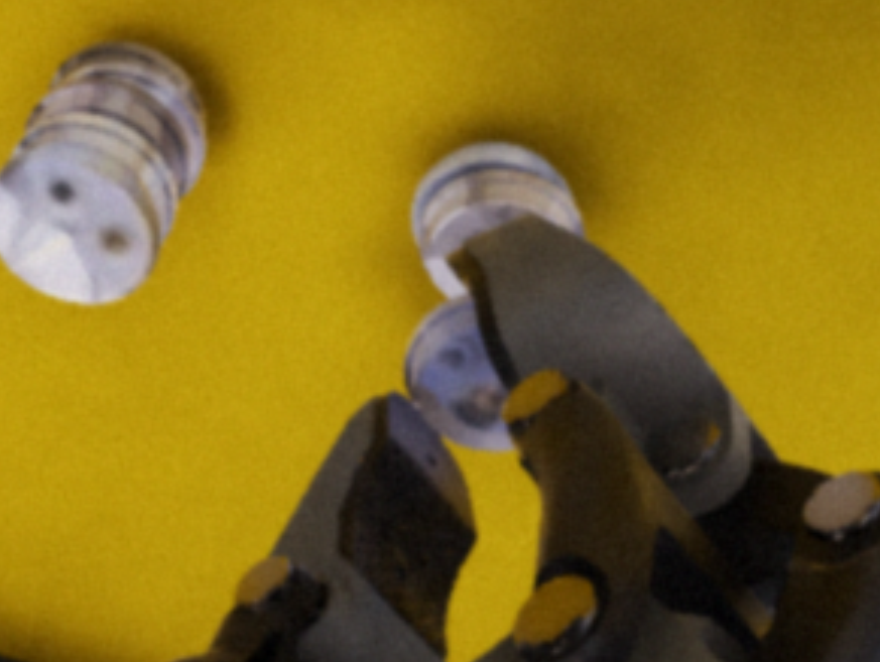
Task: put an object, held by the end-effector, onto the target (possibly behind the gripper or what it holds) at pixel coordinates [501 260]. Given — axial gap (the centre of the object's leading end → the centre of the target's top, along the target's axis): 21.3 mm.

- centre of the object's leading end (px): (495, 361)
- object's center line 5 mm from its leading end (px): (496, 382)
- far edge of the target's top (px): (498, 317)
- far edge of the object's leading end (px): (493, 431)
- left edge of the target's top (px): (425, 256)
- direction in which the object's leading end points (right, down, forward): [-0.10, -0.41, 0.91]
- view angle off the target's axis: 38 degrees
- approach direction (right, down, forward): [-0.03, -0.49, 0.87]
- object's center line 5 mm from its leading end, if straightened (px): (494, 385)
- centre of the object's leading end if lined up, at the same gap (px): (496, 352)
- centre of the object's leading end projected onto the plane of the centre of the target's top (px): (499, 268)
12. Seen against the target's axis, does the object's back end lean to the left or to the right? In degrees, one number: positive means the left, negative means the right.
-3
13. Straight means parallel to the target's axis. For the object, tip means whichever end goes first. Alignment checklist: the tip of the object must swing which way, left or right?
right
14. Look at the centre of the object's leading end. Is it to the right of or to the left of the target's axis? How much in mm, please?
left, 0.1 mm
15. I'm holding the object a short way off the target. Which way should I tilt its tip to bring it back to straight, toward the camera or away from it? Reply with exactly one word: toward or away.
toward
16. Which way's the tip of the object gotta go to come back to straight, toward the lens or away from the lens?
Toward
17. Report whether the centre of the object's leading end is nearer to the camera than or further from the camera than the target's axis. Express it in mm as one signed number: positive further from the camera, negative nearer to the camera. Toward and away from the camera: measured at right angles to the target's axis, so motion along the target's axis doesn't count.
+1.7
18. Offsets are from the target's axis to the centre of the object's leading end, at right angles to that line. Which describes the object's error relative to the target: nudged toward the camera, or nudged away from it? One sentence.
It's nudged away from the camera.
